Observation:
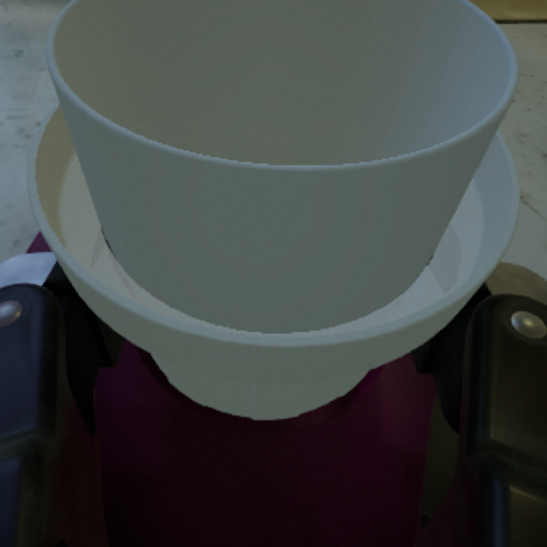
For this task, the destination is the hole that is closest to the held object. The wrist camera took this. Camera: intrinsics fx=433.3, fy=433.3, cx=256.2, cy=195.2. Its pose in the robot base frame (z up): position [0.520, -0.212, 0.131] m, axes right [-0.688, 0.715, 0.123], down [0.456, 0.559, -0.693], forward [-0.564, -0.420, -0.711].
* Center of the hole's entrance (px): [263, 285]
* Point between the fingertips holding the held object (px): [267, 191]
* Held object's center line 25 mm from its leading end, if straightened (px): [279, 221]
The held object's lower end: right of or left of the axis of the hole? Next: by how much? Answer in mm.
0.0 mm
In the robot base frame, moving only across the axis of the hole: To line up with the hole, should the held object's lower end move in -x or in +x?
-x
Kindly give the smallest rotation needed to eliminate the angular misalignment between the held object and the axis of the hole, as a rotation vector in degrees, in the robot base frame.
[-4, -4, 0]
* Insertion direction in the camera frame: [-0.12, 0.69, 0.71]
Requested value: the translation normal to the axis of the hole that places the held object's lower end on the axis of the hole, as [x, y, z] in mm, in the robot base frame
[-3.9, -2.3, 0.0]
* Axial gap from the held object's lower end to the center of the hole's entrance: 4.7 mm
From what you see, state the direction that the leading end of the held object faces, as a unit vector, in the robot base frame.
[-0.07, 0.07, -1.00]
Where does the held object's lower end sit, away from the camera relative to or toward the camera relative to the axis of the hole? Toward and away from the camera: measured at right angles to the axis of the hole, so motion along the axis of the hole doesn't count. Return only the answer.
Toward
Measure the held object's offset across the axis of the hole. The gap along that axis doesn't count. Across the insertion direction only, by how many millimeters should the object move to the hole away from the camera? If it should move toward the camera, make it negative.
+4.5 mm
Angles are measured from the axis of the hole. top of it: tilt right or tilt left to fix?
right
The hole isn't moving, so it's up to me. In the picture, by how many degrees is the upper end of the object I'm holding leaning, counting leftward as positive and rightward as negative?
5°
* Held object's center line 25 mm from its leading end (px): [267, 220]
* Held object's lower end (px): [262, 289]
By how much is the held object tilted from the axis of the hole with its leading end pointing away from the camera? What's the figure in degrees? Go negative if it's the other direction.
+1
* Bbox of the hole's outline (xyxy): [126, 190, 395, 430]
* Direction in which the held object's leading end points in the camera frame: [-0.03, 0.70, 0.72]
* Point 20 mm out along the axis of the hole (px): [275, 235]
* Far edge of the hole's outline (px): [286, 194]
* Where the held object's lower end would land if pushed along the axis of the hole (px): [259, 300]
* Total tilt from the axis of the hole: 5°
